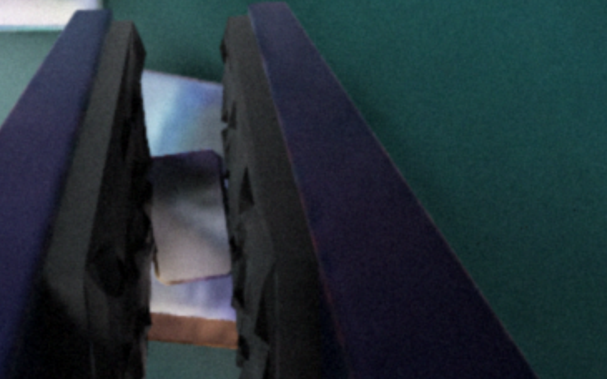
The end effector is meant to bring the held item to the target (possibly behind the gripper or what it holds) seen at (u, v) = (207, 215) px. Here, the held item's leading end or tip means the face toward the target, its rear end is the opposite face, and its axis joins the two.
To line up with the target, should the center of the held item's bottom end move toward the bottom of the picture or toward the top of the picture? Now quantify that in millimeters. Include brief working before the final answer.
Leading end at (188, 215), target at (207, 215)
Gap along the axis ≈ 32.1 mm
Pushed straight on, it lands at (191, 194)
Its miss has a component of 21.2 px toward the top of the picture
Scale that way ≈ 7.02 px/mm
Offset = 21.2 / 7.02 = 3.0 mm
=> 3.0 mm down
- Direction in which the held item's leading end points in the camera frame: [-0.01, -0.14, 0.99]
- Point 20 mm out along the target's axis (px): (208, 231)
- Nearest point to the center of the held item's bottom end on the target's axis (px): (208, 243)
